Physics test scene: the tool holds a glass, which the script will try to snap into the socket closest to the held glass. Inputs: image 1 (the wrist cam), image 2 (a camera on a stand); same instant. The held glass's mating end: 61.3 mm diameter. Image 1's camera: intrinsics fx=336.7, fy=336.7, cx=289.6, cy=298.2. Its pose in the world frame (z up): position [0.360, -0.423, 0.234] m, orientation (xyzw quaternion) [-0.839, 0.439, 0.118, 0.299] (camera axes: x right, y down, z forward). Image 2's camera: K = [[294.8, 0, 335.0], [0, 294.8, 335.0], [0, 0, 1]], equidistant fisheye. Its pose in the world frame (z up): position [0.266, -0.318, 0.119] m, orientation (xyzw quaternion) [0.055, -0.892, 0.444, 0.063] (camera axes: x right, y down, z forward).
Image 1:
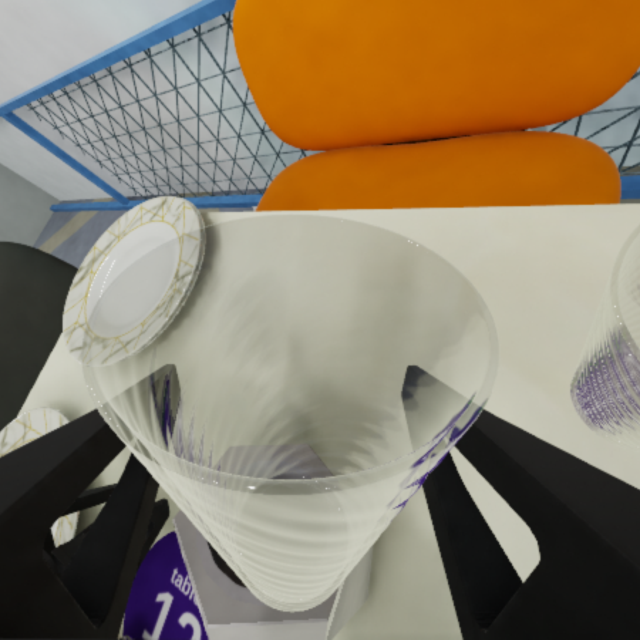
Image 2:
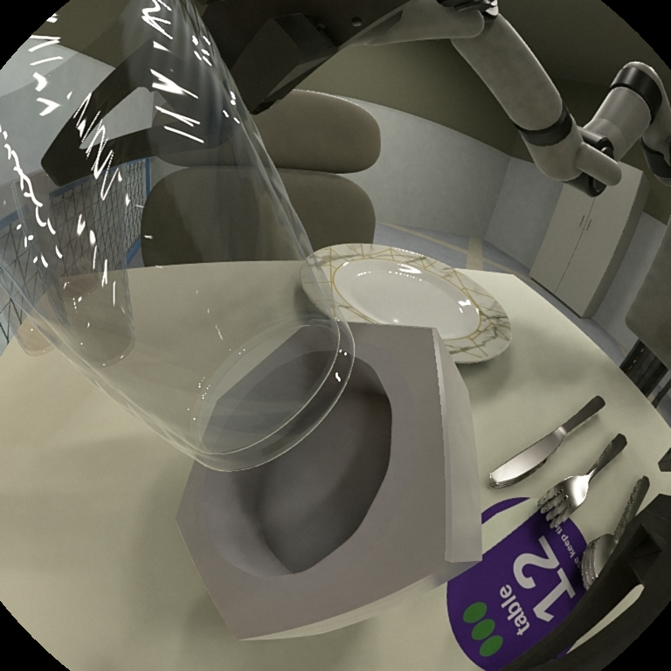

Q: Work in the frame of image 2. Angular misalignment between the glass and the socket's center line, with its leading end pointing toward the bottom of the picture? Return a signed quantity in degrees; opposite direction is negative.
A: 9

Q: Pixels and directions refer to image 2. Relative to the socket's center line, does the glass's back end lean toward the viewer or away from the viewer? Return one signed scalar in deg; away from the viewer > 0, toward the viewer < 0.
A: -2

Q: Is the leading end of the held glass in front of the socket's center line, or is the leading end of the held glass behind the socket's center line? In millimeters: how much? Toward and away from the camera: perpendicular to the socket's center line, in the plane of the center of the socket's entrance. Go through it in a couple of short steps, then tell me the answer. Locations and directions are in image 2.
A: Image 2: leading end at [264, 384], socket at [276, 450]
Image 1: leading end at [292, 534], socket at [268, 515]
Let g be the gap along the axis, d the offset away from image 2's camera, and s the offset downward in image 2
s ≈ -13.4 mm
In image 2 it looks 12.2 mm out along the axis: 0.79 g + 0.61 d + 0.07 s = 12.2
In image 1 it looks 11.3 mm across the axis (right is positive): 1.0 d + 0.04 s = 11.3
Solving: g = 7.5 mm, d = 11.8 mm
Answer: 11.8 mm behind
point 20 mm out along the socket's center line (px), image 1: [268, 492]
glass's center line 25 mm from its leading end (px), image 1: [292, 513]
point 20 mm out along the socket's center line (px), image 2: [216, 414]
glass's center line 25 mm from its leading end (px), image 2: [209, 318]
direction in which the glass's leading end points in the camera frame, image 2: [0.46, 0.73, 0.50]
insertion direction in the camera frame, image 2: [0.57, 0.62, 0.54]
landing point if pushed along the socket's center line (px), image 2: [281, 397]
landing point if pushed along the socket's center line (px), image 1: [292, 542]

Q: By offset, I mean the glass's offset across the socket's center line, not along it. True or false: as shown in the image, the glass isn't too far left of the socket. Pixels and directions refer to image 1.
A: True

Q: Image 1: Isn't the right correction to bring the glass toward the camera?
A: No
